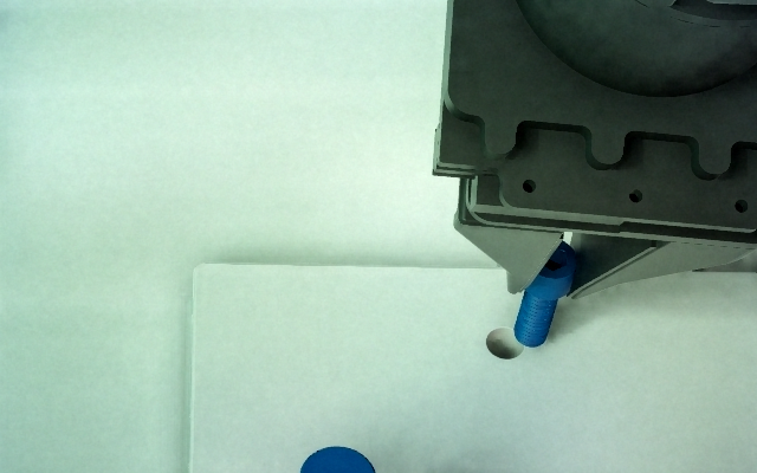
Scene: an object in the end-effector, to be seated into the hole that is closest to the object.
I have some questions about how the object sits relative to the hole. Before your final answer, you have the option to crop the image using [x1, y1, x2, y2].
[470, 240, 610, 380]
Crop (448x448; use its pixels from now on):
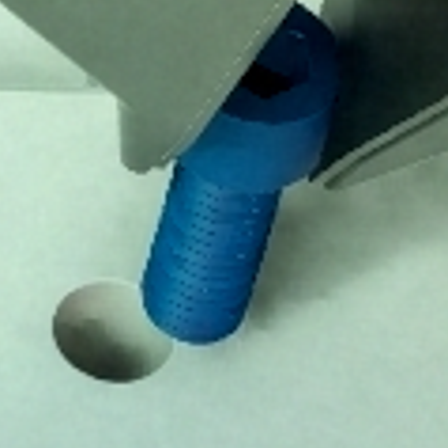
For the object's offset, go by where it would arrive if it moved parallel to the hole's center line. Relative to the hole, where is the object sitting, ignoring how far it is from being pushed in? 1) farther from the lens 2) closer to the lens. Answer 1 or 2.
1
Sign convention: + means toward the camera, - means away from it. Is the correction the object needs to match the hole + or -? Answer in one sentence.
The correction is +.
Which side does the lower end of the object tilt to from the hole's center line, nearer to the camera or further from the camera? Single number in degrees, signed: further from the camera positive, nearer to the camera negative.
-4
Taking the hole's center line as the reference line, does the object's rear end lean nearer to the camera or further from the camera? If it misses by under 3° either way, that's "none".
Further
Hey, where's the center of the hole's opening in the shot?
[113, 330]
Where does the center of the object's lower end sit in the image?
[192, 301]
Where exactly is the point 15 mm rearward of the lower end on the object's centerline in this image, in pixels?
[226, 173]
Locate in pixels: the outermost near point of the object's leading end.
[182, 343]
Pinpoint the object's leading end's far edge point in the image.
[202, 259]
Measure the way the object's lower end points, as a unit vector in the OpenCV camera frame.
[-0.11, 0.66, 0.74]
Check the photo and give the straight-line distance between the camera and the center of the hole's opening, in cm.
47.2 cm
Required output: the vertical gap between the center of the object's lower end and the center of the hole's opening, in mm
1.4 mm
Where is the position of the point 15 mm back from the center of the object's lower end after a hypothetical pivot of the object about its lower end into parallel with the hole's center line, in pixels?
[221, 183]
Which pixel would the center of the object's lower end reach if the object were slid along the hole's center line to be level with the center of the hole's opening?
[189, 311]
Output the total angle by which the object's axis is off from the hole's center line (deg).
4°
